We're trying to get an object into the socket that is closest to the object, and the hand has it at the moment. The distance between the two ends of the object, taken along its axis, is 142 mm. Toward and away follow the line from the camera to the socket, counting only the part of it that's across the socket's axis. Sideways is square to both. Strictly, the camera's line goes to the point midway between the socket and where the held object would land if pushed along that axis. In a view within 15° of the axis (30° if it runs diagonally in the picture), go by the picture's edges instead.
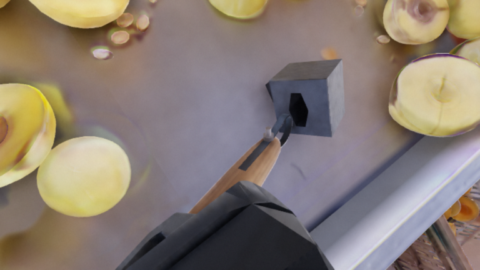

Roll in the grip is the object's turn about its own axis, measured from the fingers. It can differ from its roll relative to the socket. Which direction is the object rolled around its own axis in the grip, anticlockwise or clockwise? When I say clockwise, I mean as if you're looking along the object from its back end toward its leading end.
clockwise
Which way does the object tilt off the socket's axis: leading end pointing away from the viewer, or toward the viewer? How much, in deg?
0.0 degrees
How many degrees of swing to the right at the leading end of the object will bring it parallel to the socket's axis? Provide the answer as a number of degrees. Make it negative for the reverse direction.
0.3
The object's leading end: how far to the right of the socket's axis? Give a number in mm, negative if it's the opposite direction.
0.0
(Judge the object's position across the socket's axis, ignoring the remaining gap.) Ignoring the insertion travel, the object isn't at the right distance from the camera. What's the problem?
It's too far from the camera.
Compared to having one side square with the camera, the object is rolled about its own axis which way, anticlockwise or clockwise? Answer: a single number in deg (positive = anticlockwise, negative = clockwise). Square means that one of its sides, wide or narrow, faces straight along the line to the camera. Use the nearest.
29.4
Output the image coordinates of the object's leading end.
(289,121)
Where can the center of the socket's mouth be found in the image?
(298,110)
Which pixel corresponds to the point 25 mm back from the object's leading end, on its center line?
(272,143)
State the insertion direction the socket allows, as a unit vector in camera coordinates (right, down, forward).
[0.53, -0.53, 0.66]
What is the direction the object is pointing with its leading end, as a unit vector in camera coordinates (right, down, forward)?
[0.52, -0.53, 0.66]
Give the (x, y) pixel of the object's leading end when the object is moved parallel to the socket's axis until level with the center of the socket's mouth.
(291,119)
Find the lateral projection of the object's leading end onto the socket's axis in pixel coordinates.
(296,112)
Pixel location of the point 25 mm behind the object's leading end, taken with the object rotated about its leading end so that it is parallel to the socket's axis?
(272,142)
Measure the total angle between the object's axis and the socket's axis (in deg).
0.3
